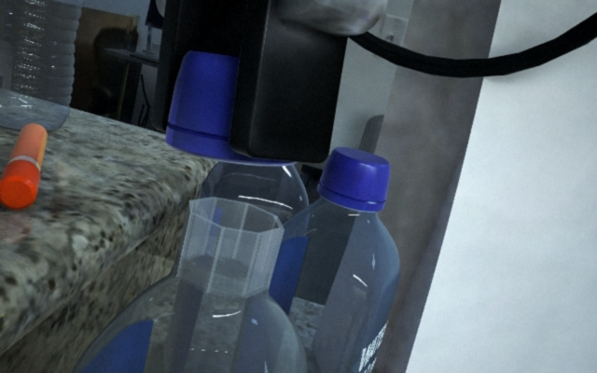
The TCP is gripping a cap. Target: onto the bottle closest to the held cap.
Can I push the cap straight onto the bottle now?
No. Tilt the cap's top 6° right and 3° towards the camera, pivoting on its lower end. Move the cap 4 mm right and 10 mm away from the camera. Then slide it straight on.
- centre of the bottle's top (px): (236, 214)
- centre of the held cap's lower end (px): (234, 153)
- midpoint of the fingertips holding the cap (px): (230, 144)
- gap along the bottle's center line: 18 mm
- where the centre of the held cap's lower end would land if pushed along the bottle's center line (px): (217, 223)
